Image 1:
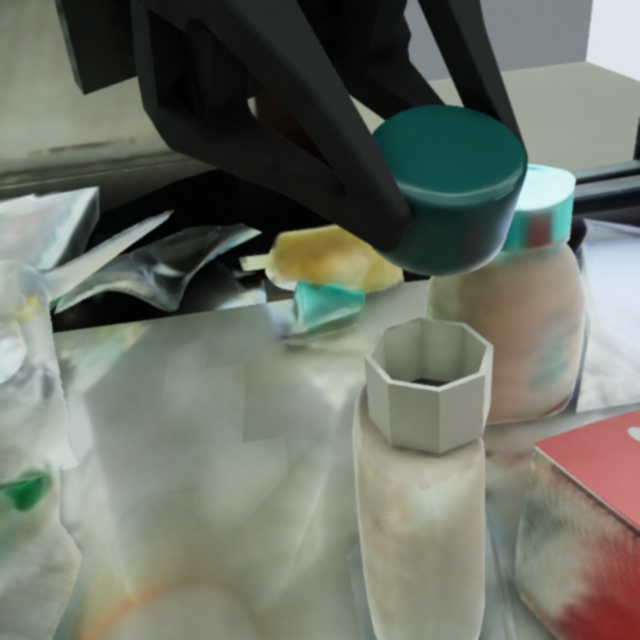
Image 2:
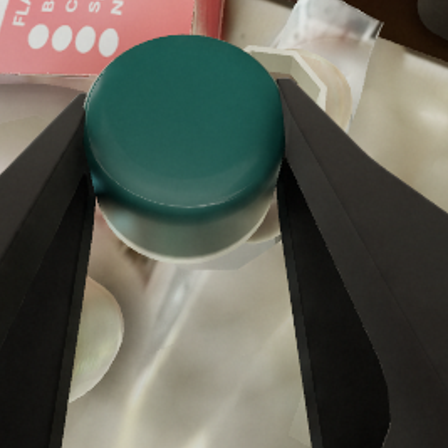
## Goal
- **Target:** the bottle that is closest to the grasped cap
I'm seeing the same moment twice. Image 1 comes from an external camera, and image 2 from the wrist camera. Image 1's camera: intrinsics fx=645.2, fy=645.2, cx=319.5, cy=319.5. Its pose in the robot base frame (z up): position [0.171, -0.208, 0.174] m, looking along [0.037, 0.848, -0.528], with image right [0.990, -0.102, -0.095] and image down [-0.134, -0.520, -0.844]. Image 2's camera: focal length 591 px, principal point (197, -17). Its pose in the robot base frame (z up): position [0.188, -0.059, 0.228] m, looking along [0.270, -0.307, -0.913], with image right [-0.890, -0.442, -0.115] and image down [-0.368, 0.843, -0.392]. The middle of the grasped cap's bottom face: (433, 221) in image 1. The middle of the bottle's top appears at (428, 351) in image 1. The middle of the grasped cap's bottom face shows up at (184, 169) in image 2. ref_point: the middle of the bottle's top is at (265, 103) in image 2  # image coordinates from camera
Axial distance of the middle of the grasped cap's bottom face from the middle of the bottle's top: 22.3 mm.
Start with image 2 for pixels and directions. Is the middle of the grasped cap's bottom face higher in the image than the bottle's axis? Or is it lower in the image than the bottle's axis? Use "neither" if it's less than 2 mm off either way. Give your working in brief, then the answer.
Lower end at (184, 169), bottle at (265, 103)
Gap along the axis ≈ 22.3 mm
Pushed straight on, it lands at (197, 179)
Its miss has a component of 75.2 px toward the bottom of the picture
Scale that way ≈ 4.33 px/mm
Offset = 75.2 / 4.33 = 17.4 mm
Answer: Lower

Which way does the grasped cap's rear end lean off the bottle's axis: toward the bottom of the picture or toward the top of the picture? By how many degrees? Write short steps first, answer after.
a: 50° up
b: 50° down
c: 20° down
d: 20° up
Lower end at (184, 169)
20 mm back along its center line: (185, 116)
If it were straight, that would be at (168, 157)
The difference has a component of 42.3 px toward the top of the picture
At about 6.0 px/mm, that's 42.3 / 6.0 = 7.0 mm
Its rear end leans asin(7.0 / 20) = 20° that way, so its lower end points toward the bottom of the picture
Answer: d
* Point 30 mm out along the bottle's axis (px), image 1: (427, 234)
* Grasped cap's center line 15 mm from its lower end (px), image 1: (442, 174)
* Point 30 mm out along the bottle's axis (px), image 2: (264, 71)
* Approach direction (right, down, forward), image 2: [0.11, 0.39, 0.91]
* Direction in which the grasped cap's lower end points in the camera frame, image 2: [-0.02, 0.69, 0.72]
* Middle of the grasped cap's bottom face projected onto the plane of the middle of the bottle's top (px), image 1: (433, 299)

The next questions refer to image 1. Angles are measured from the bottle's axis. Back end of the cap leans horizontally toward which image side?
Right

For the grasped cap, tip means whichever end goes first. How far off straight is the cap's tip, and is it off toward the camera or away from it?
21°, away from the camera

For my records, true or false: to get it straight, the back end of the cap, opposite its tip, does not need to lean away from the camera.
False
